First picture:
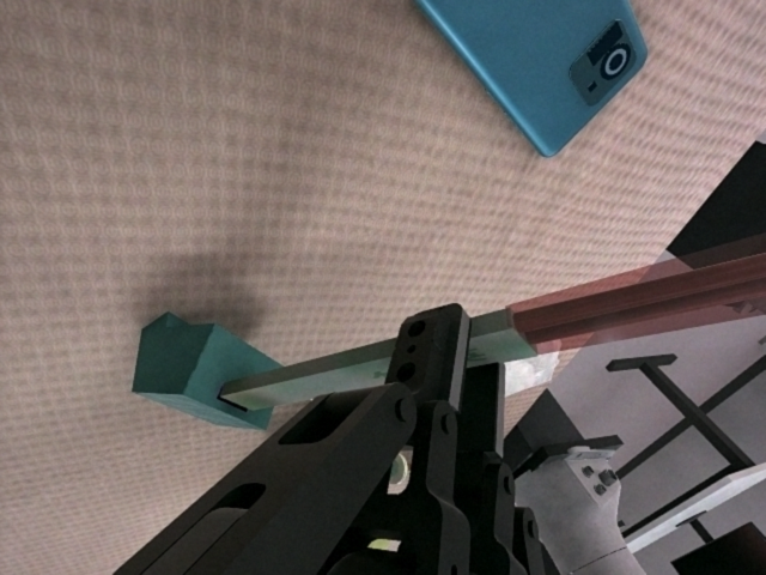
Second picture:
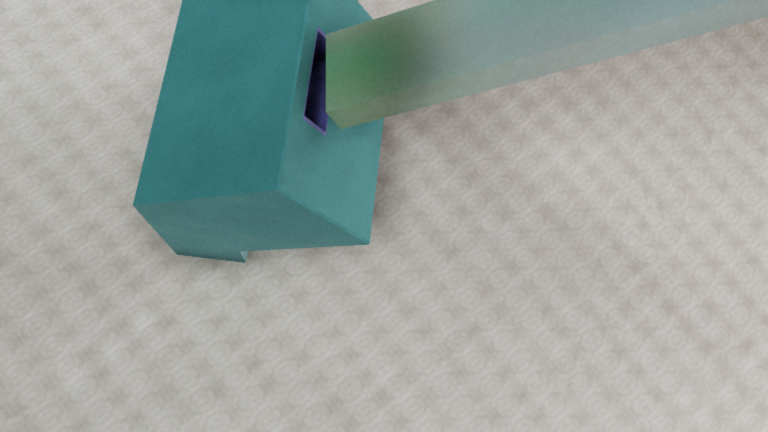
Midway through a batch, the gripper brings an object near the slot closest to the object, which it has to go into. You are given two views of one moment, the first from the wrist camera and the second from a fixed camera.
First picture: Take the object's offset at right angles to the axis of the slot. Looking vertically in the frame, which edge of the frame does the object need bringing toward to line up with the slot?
The bottom edge

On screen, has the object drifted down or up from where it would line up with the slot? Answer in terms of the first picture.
Up

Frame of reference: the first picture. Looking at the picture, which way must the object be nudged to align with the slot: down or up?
Down

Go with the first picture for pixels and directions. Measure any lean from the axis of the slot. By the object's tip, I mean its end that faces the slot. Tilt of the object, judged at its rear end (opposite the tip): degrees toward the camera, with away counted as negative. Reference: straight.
7.8°

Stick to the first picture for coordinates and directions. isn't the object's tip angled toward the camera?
no

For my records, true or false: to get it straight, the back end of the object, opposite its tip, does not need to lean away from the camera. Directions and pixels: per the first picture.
False

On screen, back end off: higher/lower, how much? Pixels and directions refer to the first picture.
Higher, 9.0°
